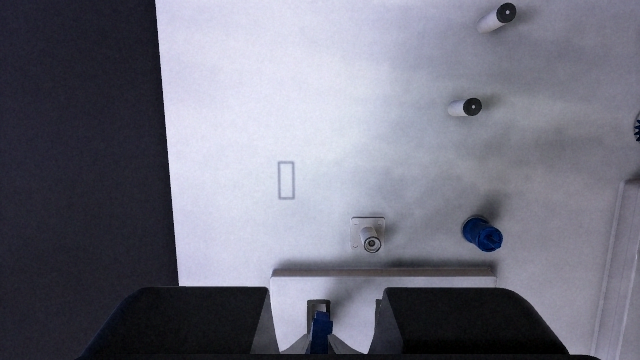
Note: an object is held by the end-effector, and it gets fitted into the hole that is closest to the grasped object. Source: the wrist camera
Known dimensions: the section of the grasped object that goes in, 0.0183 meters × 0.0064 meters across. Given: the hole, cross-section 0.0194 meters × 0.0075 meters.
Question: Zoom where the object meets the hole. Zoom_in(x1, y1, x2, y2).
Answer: zoom_in(280, 250, 390, 360)
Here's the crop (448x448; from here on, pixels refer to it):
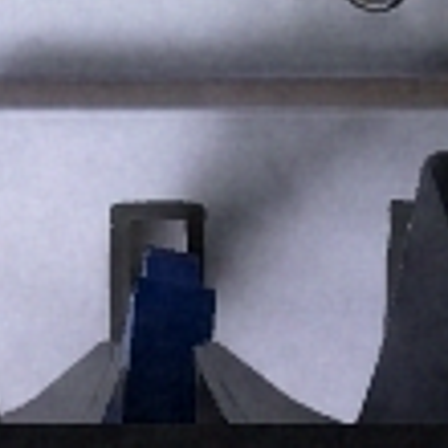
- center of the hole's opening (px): (157, 288)
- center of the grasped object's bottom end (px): (159, 319)
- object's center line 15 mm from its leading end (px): (158, 395)
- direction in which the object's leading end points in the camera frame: [0.00, -0.12, 0.99]
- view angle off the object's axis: 31°
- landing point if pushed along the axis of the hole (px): (159, 284)
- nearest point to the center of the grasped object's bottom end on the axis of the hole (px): (157, 323)
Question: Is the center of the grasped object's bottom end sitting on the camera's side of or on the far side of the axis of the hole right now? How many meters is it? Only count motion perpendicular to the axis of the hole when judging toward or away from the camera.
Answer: camera's side, 0.0006 m
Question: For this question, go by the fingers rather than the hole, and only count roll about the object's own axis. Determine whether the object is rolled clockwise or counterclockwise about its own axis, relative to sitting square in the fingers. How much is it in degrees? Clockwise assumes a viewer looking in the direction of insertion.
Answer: clockwise, 10°
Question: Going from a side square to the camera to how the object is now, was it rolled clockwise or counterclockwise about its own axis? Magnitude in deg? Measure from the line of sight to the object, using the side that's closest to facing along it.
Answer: clockwise, 10°
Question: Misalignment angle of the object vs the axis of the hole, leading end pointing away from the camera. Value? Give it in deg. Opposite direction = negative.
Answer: 4
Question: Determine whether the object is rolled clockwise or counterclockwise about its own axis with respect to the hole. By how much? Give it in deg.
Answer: clockwise, 10°
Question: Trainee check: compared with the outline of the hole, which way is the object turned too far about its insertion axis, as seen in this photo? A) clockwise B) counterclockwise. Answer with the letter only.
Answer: A
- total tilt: 4°
